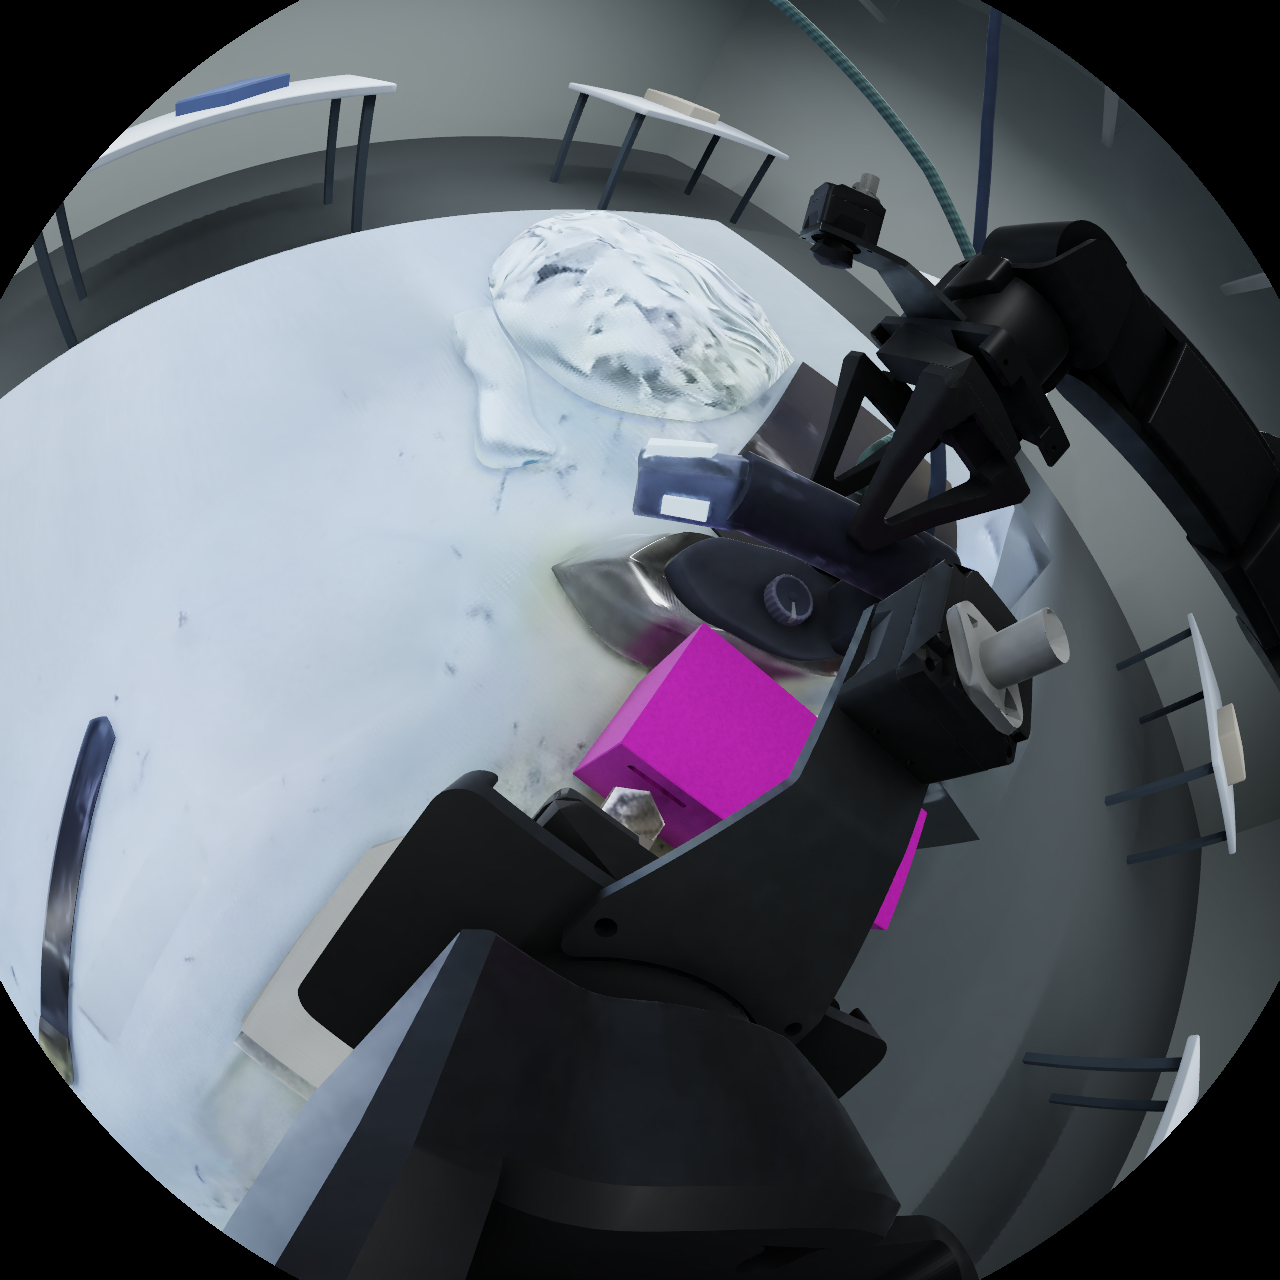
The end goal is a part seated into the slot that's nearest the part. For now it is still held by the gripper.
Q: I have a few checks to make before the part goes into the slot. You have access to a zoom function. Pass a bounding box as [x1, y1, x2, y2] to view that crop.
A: [580, 720, 720, 860]
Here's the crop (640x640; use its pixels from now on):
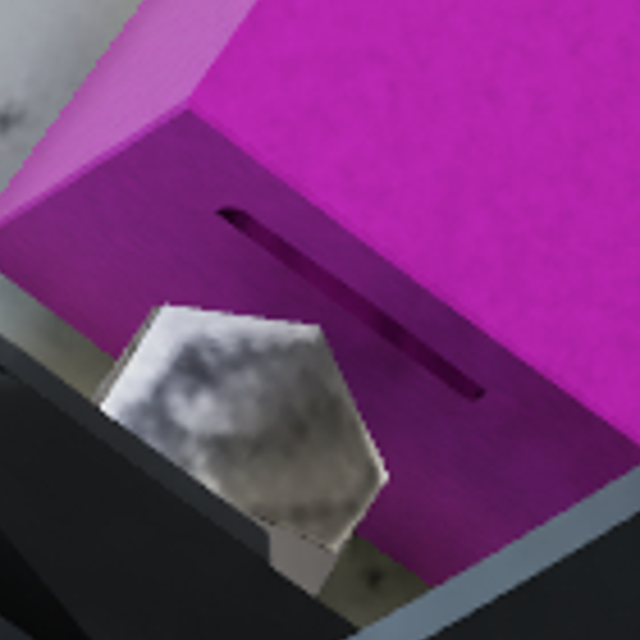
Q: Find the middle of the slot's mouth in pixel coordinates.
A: (356, 304)
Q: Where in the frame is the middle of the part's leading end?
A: (314, 328)
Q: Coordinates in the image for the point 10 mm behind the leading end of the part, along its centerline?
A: (253, 422)
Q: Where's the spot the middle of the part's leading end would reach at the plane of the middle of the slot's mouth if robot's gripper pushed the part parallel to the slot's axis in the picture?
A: (326, 309)
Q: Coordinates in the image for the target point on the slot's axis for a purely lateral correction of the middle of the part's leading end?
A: (344, 323)
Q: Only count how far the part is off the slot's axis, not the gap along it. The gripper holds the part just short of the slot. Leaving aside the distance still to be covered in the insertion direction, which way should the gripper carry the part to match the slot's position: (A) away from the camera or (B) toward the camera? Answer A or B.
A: B
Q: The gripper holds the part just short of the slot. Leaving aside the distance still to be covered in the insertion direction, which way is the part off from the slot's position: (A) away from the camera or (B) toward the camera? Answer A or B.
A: A
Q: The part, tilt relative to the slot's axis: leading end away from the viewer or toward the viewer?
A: Away
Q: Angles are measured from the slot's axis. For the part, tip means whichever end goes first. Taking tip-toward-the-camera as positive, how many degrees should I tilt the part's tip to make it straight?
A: 3 degrees
